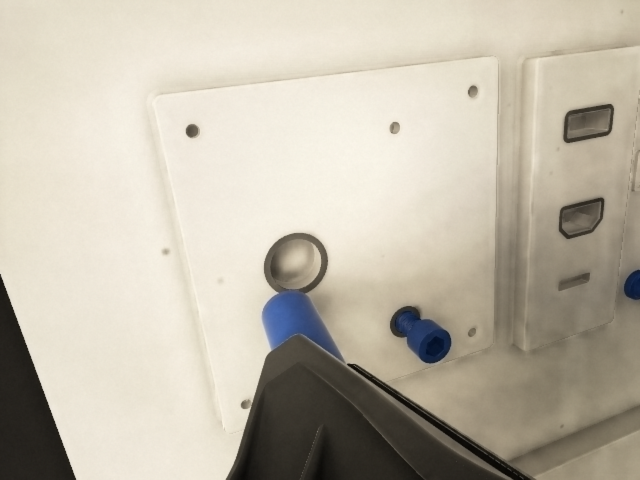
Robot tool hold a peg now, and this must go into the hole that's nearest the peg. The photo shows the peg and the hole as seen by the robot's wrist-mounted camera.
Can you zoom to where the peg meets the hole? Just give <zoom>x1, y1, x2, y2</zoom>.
<zoom>170, 200, 370, 400</zoom>
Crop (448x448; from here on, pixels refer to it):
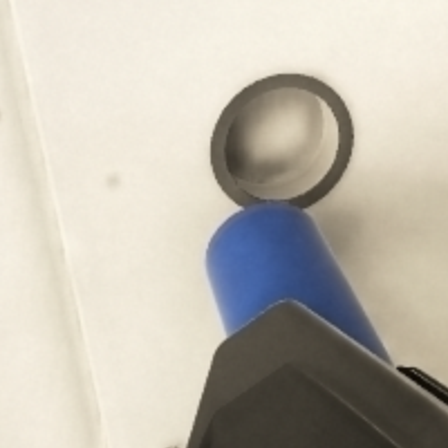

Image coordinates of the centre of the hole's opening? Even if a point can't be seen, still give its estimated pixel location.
(283, 145)

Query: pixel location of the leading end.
(264, 254)

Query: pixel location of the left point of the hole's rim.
(224, 153)

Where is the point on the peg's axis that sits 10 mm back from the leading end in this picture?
(282, 295)

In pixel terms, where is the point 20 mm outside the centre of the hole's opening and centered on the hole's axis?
(331, 198)

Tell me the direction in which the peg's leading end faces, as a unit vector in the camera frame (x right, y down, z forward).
[-0.28, -0.36, 0.89]

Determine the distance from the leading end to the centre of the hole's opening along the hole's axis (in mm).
13.8 mm

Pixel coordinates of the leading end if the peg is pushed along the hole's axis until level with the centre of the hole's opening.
(237, 213)

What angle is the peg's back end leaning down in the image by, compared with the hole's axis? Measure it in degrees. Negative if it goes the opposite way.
4

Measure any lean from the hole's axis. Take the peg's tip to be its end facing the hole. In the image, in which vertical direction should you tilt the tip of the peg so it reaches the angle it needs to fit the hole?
Down

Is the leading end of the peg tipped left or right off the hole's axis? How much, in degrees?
right, 4°

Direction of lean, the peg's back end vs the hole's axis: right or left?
left

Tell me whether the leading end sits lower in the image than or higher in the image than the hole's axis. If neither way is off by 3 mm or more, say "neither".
lower

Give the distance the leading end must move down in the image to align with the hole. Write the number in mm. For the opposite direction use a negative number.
-9.4
